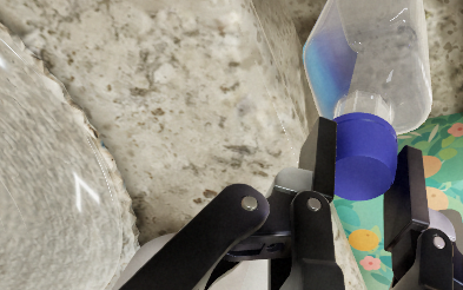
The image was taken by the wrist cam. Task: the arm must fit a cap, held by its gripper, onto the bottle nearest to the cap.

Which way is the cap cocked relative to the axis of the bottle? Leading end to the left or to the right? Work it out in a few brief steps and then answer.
Leading end at (358, 140)
20 mm back along its center line: (358, 176)
If it were straight, that would be at (353, 170)
The difference has a component of 6.3 px to the right
At about 2.67 px/mm, that's 6.3 / 2.67 = 2.4 mm
Its rear end leans asin(2.4 / 20) = 7° that way, so its leading end points to the left
So: left

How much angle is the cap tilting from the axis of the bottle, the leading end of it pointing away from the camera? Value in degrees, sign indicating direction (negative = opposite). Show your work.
Leading end at (358, 140)
20 mm back along its center line: (358, 176)
If it were straight, that would be at (353, 170)
The difference has a component of 6.2 px further from the camera
At about 2.13 px/mm, that's 6.2 / 2.13 = 2.9 mm
Its rear end leans asin(2.9 / 20) = 8° that way, so its leading end points nearer to the camera
So: -8

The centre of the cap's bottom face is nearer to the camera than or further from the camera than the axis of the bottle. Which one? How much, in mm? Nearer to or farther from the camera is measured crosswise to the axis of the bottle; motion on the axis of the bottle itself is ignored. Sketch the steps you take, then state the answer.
Leading end at (358, 140), bottle at (359, 135)
Gap along the axis ≈ 7.4 mm
Pushed straight on, it lands at (360, 131)
Its miss has a component of 4.5 px nearer to the camera
Scale that way ≈ 2.0 px/mm
Offset = 4.5 / 2.0 = 2.2 mm
So: nearer, 2.2 mm

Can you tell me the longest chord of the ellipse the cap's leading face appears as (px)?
78 px

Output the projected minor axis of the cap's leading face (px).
57 px

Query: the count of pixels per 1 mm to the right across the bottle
2.4

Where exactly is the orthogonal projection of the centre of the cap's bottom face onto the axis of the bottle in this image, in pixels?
(358, 145)
